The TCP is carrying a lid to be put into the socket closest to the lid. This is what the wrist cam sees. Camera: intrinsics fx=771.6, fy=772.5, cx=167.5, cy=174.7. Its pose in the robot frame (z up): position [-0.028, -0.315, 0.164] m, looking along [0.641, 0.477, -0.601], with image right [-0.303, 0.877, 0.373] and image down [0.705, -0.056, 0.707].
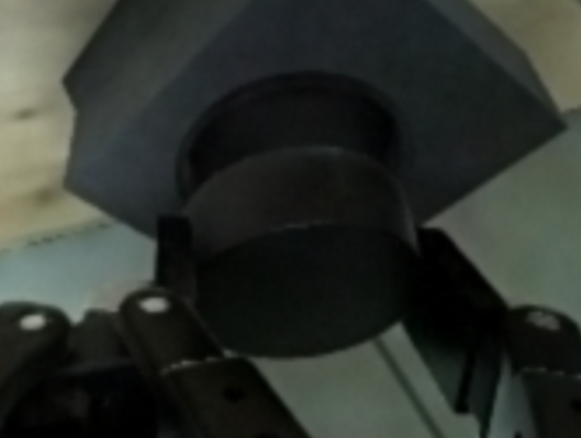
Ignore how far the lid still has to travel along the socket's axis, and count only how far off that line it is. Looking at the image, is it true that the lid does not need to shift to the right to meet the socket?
No

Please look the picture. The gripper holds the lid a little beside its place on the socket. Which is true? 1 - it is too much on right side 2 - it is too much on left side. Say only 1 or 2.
2

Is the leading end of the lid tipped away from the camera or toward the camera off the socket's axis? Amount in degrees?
Toward, 5°

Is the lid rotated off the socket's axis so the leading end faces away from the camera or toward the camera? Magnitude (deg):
Toward, 5°

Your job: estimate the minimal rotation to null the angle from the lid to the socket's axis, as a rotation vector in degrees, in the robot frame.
[4, -4, -2]

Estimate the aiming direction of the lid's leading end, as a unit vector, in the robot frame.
[-0.07, 0.34, -0.94]

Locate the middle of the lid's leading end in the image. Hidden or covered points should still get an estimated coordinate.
(290, 224)

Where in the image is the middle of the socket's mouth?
(293, 170)

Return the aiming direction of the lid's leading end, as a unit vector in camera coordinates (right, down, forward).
[-0.03, -0.73, 0.68]

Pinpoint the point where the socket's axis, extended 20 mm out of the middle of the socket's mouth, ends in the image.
(302, 231)

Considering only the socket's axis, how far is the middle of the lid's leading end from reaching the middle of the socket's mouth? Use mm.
18 mm

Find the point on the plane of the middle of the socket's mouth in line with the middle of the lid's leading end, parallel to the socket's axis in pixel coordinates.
(282, 169)

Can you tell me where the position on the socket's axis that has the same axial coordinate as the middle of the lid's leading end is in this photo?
(301, 225)

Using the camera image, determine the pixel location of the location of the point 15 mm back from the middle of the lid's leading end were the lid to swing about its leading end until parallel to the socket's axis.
(297, 276)

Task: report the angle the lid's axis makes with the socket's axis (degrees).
6°
